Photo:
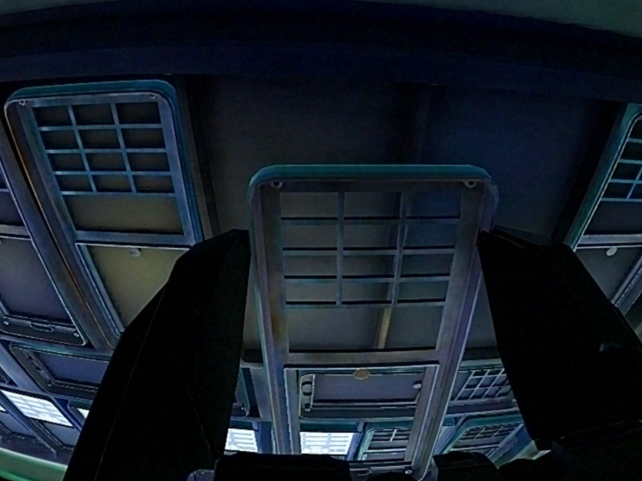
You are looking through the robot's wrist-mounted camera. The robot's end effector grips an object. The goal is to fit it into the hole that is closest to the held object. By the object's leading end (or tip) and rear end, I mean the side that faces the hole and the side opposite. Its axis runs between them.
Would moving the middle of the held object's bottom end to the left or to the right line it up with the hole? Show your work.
Leading end at (361, 365), hole at (305, 262)
Gap along the axis ≈ 34.9 mm
Pushed straight in, it lands at (355, 277)
Its miss has a component of 49.0 px to the right
Scale that way ≈ 2.96 px/mm
Offset = 49.0 / 2.96 = 16.6 mm
Answer: Left
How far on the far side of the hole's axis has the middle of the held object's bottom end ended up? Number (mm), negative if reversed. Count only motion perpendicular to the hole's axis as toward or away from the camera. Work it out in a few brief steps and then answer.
Leading end at (361, 365), hole at (305, 262)
Gap along the axis ≈ 34.9 mm
Pushed straight in, it lands at (355, 277)
Its miss has a component of 16.7 px further from the camera
Scale that way ≈ 1.94 px/mm
Offset = 16.7 / 1.94 = 8.6 mm
Answer: 8.6
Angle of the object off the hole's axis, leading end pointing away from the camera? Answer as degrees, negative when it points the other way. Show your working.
If it were straight, the object would be seen about 61° from end-on
It's seen about 48° from end-on
Its rear end leans 61 - 48 = 13° nearer to the camera, so its leading end points further from the camera
Answer: 13
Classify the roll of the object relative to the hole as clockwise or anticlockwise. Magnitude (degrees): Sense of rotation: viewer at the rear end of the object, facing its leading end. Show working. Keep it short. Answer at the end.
Across its leading end, its midline runs from (269, 365) to (450, 361)
Matched to the hole, that would run from (269, 364) to (450, 361)
So it's rolled about 1° anticlockwise
Answer: 1° anticlockwise
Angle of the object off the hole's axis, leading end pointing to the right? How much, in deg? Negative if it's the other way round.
0
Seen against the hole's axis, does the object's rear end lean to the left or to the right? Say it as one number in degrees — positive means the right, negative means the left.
0
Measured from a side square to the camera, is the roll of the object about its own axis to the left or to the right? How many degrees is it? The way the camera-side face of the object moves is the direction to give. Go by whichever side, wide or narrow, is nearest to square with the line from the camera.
6° right
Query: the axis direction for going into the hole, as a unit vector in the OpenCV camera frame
[-0.01, -0.64, 0.77]
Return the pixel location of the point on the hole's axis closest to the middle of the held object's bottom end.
(303, 352)
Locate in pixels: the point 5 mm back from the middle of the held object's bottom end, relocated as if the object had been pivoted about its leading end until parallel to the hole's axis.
(362, 380)
